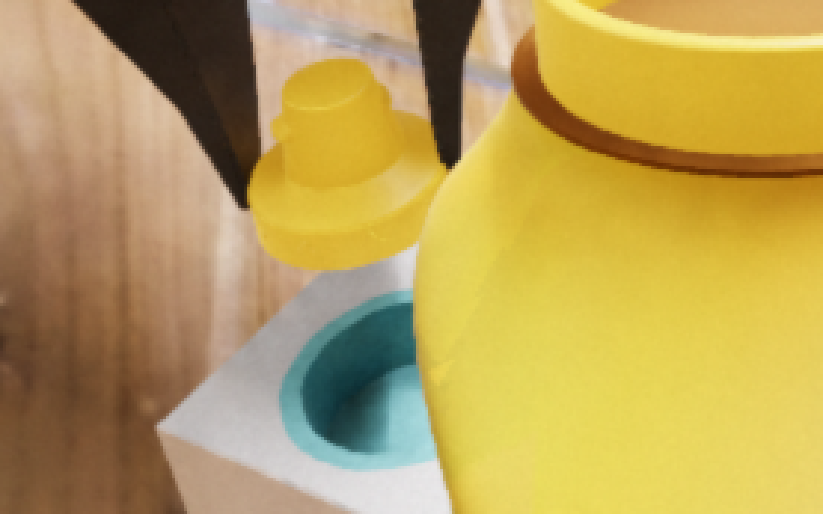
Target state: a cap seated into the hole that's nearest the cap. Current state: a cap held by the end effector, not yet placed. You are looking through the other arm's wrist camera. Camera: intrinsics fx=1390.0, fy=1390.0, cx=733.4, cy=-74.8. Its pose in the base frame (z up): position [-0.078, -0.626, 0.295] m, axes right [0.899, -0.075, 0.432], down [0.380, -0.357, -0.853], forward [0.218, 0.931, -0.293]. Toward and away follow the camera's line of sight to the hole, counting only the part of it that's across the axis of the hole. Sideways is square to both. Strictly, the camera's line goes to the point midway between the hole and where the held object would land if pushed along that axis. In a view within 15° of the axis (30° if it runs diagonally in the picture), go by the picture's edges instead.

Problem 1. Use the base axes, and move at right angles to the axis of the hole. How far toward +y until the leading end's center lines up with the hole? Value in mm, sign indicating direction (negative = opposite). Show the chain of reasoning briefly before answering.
Move to the right ≈ 1.0 mm, along [0.81, 0.29, 0.51]
Move away from the viewer ≈ -17.0 mm, along [-0.31, 0.95, -0.05]
y: 1.0 × 0.29 + -17.0 × 0.95 = -15.9 mm
Answer: -15.9
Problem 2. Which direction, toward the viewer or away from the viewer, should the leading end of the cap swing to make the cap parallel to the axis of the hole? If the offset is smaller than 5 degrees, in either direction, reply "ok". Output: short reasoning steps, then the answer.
If it were straight, the cap would be seen about 54° from end-on
It's seen about 53° from end-on
Its tail end leans 54 - 53 = 1° toward the viewer, so its leading end points away from the viewer
Answer: ok
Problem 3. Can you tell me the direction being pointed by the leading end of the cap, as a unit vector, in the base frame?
[0.50, 0.12, -0.86]
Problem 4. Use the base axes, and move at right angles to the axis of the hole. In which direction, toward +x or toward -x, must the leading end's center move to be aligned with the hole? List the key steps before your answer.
Move to the right ≈ 1.0 mm, along [0.81, 0.29, 0.51]
Move away from the viewer ≈ -17.0 mm, along [-0.31, 0.95, -0.05]
x: 1.0 × 0.81 + -17.0 × -0.31 = 6.1 mm
Answer: +x
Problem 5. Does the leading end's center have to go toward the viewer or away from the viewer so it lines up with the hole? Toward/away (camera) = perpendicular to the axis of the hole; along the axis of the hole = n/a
toward
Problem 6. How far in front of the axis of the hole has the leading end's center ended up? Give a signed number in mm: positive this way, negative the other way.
-17.0
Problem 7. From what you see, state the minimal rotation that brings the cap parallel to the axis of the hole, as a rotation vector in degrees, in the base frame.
[0, 0, 0]
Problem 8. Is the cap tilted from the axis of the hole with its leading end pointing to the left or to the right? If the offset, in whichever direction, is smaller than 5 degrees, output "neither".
neither
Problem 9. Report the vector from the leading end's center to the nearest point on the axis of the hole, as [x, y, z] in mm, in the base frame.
[6.0, -15.8, 1.3]
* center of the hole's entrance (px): (404, 371)
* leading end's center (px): (357, 203)
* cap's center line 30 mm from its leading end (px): (327, 84)
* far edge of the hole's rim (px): (388, 306)
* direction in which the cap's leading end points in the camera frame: [0.07, 0.88, 0.47]
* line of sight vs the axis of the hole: 47 degrees
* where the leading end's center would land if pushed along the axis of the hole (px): (386, 320)
